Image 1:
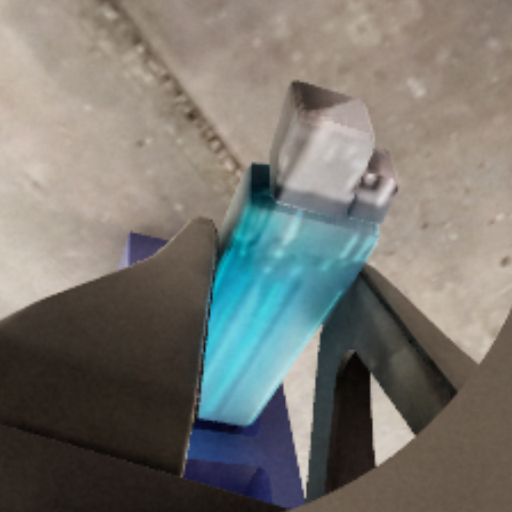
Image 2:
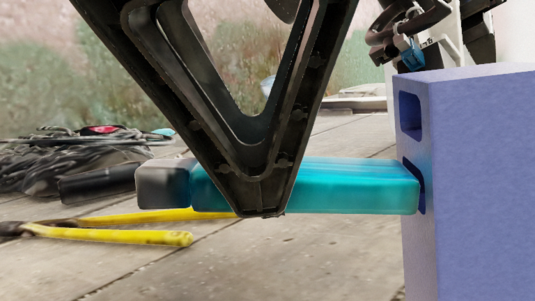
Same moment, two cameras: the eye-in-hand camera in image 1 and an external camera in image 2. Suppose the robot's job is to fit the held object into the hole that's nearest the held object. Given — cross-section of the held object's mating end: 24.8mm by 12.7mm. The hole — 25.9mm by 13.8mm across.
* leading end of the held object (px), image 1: (204, 403)
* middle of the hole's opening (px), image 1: (209, 407)
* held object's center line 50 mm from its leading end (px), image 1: (274, 258)
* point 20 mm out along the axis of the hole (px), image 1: (238, 350)
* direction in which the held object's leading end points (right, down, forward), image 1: [-0.30, 0.65, 0.70]
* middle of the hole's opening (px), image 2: (412, 184)
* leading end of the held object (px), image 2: (410, 186)
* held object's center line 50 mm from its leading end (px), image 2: (248, 184)
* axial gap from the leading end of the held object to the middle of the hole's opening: 1 mm
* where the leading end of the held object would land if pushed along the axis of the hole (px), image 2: (414, 186)
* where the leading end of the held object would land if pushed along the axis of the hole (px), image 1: (202, 405)
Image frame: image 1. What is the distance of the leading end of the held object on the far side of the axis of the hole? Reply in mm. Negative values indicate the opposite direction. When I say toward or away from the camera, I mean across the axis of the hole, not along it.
-1
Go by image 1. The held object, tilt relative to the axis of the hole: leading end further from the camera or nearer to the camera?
further
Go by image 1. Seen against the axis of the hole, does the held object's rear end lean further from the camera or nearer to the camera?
nearer
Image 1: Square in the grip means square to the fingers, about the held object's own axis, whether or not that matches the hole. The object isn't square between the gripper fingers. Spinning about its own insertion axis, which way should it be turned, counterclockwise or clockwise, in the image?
clockwise
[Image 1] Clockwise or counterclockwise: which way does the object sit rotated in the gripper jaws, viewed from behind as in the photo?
Counterclockwise
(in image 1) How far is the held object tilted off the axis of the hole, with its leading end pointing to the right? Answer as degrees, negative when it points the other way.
+0.2
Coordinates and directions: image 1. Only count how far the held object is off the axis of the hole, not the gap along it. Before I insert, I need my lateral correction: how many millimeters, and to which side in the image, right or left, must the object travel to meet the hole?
2 mm, right
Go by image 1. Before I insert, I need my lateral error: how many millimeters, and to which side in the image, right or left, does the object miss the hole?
2 mm, left
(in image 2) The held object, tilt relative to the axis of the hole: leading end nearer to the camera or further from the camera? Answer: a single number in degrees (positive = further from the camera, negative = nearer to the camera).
+6.0
